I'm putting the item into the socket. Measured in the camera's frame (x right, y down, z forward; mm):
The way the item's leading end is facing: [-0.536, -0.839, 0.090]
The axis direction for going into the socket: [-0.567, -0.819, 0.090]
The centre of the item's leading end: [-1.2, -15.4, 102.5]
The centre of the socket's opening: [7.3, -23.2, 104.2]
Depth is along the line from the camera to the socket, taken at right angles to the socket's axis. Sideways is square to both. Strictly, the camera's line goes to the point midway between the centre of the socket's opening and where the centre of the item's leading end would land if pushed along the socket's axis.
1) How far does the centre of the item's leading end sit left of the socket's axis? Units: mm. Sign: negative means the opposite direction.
11.1
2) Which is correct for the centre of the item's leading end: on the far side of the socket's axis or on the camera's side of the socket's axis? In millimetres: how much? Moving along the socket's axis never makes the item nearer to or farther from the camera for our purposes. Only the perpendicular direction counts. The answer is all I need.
3.1 mm to the camera's side
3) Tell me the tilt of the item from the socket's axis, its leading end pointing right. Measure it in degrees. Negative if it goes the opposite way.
2
